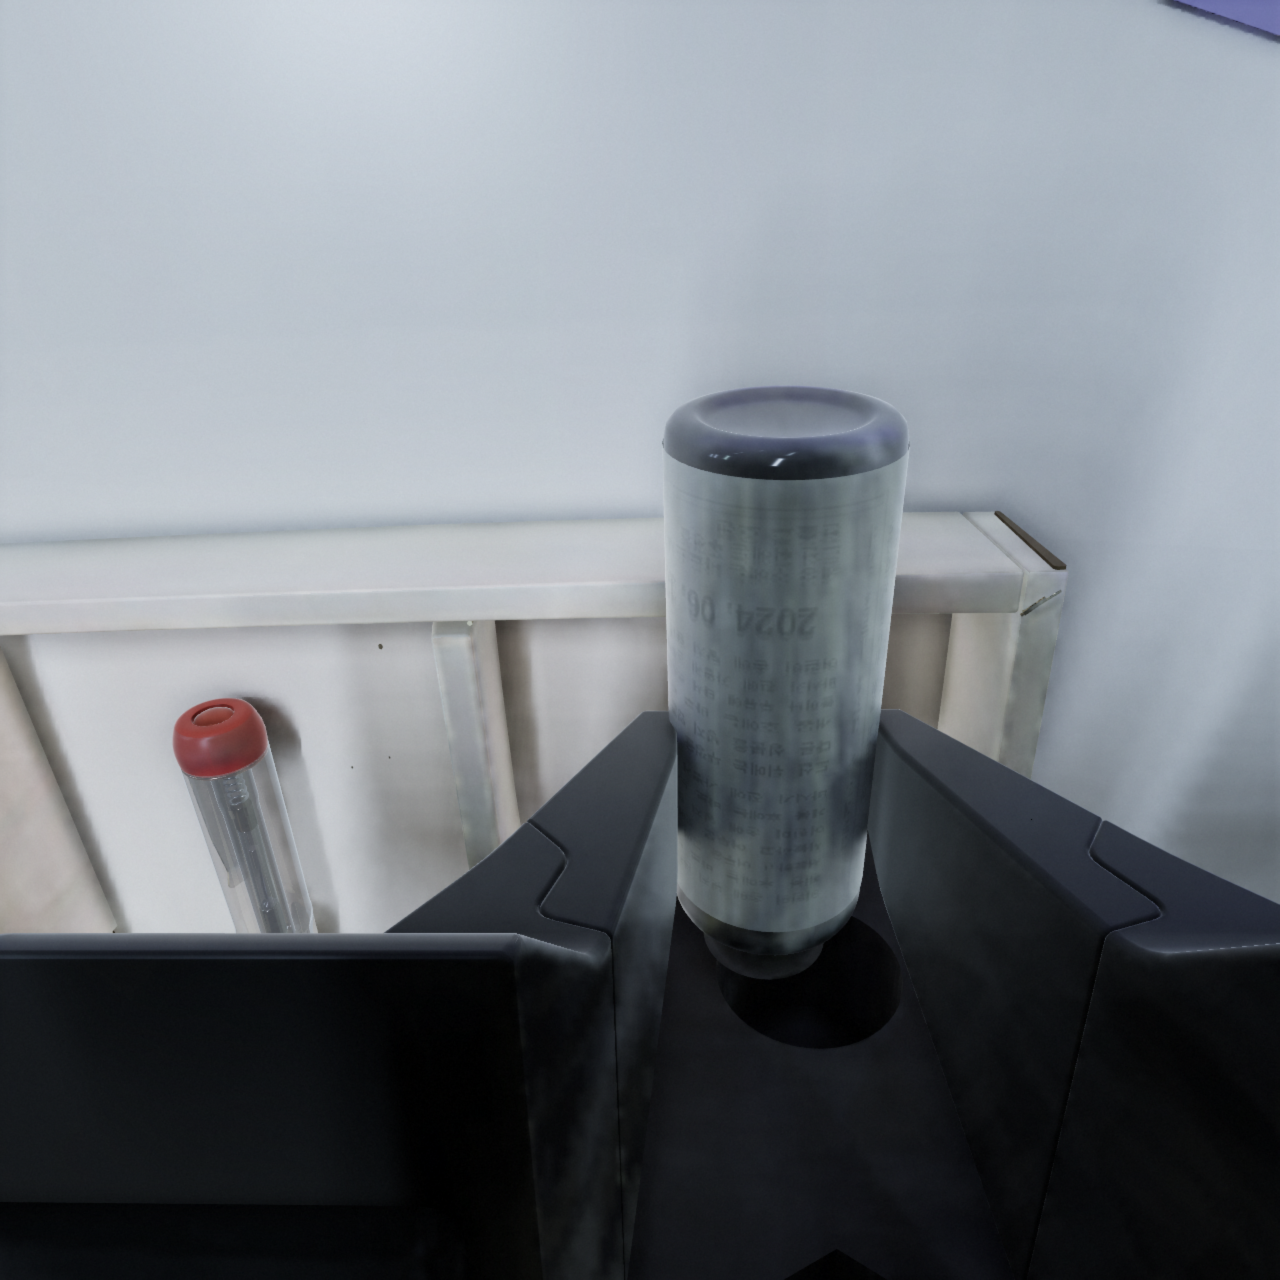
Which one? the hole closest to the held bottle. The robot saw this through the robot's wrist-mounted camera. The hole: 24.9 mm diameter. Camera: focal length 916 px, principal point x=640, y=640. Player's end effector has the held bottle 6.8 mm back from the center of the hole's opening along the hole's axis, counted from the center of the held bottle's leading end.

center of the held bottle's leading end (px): x=763, y=931
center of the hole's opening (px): x=807, y=969
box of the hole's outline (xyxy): [716, 903, 902, 1048]
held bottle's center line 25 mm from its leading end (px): x=769, y=782
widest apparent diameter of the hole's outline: 188 px
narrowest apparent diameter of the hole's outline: 142 px
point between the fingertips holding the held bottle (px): x=754, y=751
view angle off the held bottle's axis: 43 degrees
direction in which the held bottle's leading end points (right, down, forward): [0.04, 0.87, 0.49]
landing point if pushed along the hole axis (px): x=762, y=967
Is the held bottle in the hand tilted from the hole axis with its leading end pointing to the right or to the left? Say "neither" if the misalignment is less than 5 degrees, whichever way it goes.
neither
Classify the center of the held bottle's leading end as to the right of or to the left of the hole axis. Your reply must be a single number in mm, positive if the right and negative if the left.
-6.1
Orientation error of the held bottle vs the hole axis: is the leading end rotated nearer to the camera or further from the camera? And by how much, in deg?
1 degree further
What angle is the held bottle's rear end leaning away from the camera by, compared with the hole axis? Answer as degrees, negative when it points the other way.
-1
